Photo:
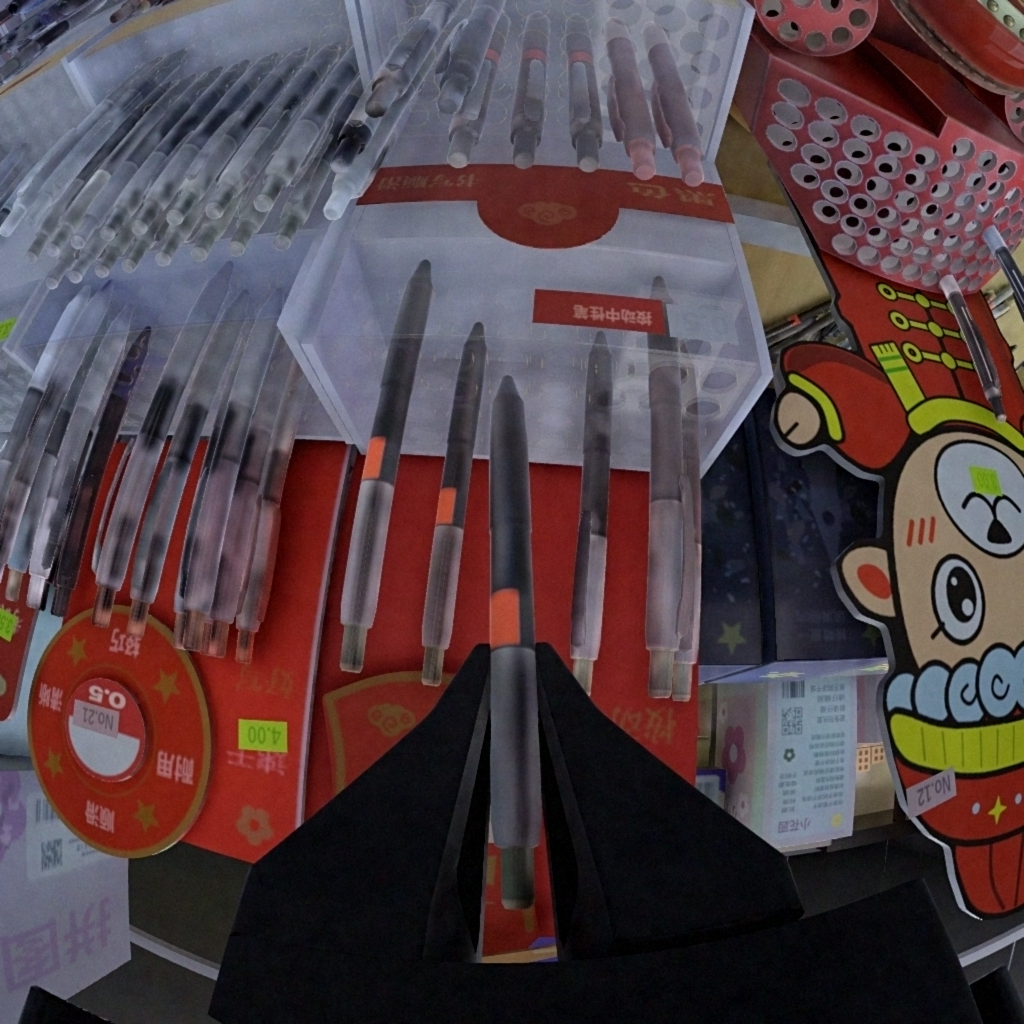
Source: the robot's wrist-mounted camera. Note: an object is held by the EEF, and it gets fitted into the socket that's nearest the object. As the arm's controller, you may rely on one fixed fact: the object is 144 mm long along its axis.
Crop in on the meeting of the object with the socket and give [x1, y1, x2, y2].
[440, 310, 590, 460]
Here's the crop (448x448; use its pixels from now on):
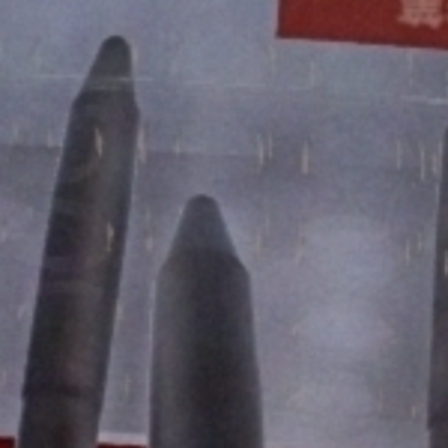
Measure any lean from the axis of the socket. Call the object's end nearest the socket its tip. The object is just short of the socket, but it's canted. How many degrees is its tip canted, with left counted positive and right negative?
+5°
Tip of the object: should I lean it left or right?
Right.
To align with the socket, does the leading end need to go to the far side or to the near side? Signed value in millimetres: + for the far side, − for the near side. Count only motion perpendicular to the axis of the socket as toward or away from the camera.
-2.4
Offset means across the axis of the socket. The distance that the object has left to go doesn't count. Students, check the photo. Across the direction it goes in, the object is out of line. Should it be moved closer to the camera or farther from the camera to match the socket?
Closer
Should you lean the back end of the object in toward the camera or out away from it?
away
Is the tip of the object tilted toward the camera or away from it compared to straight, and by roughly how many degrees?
Away from the camera, 14°
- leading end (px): [201, 202]
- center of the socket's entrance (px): [200, 158]
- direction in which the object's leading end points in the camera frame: [-0.02, -0.81, 0.58]
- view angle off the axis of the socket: 52 degrees
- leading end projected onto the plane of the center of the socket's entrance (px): [204, 172]
